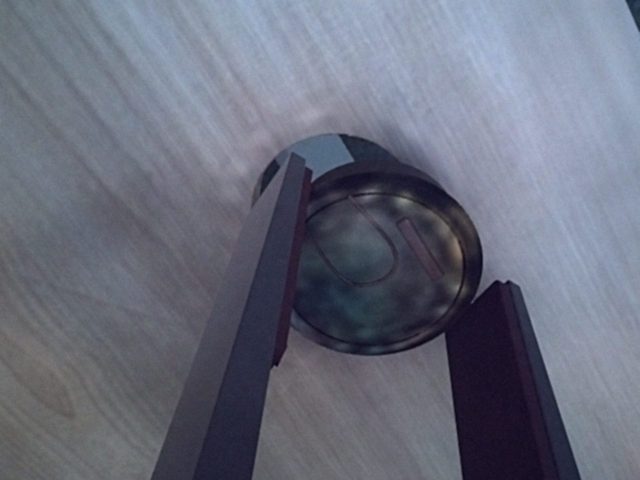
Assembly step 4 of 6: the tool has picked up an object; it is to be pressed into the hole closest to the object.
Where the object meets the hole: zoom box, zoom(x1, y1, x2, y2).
zoom(170, 70, 550, 450)
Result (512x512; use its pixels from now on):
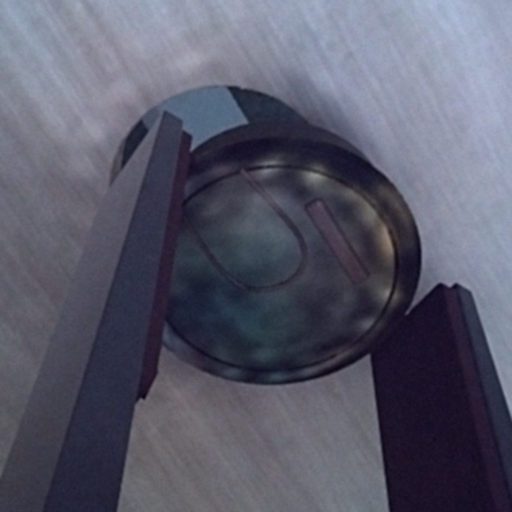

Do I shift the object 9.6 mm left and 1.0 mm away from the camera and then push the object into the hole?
No. Swing the object's back end 3° left and 7° toward the camera, pivoting on its leading end. Then make that move, and push it straight in.

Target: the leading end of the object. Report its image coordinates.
[272, 227]

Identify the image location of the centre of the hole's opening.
[223, 199]

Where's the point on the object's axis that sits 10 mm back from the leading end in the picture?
[276, 257]

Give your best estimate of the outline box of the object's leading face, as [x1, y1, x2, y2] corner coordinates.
[155, 119, 391, 323]

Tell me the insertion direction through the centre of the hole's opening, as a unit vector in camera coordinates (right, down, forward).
[0.07, -0.39, 0.92]

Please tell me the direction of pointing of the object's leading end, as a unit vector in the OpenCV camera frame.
[0.01, -0.51, 0.86]

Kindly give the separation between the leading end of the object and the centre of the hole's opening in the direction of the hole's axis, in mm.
15.3

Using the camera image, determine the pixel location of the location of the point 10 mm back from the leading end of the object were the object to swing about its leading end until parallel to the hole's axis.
[273, 250]

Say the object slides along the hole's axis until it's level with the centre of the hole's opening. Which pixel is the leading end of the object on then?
[272, 197]
